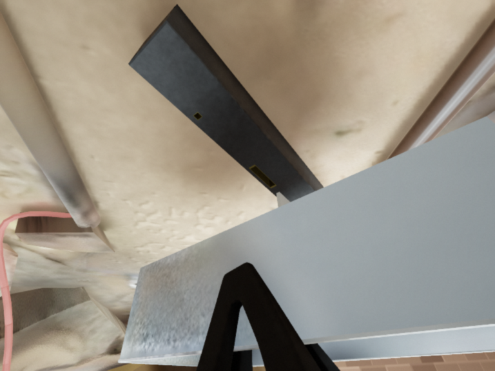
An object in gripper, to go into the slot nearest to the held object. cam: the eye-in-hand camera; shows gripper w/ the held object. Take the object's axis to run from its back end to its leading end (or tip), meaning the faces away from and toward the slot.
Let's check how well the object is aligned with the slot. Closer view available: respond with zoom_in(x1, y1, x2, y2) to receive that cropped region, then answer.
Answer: zoom_in(180, 120, 420, 360)
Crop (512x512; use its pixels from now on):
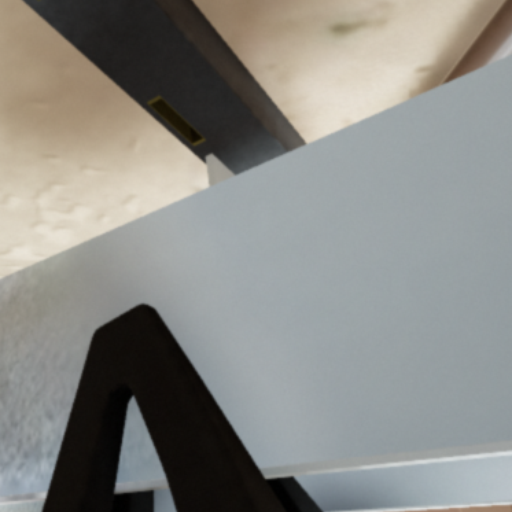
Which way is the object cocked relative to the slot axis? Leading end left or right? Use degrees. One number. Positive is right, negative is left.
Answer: 1
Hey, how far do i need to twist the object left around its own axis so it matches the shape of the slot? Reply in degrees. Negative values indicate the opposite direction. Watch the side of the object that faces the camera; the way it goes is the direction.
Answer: 0
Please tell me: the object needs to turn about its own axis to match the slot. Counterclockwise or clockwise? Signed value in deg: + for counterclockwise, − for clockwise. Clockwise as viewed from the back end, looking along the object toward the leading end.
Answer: 0
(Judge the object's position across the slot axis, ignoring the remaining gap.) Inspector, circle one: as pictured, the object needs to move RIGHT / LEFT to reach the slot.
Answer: Left
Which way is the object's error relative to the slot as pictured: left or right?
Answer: Right
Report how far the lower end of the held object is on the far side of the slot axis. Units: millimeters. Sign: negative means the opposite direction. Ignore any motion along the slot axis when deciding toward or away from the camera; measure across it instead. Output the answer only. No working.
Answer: 15.6
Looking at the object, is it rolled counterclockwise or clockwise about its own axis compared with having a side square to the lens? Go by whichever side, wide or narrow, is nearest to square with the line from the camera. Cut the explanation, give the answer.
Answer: Counterclockwise
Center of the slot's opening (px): [177, 122]
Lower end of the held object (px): [226, 171]
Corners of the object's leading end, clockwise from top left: [205, 156], [211, 153], [246, 185], [240, 187]
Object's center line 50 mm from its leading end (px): [251, 312]
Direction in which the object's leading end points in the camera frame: [-0.03, -0.76, 0.65]
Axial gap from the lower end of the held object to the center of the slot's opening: 12.6 mm
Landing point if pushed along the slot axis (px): [221, 144]
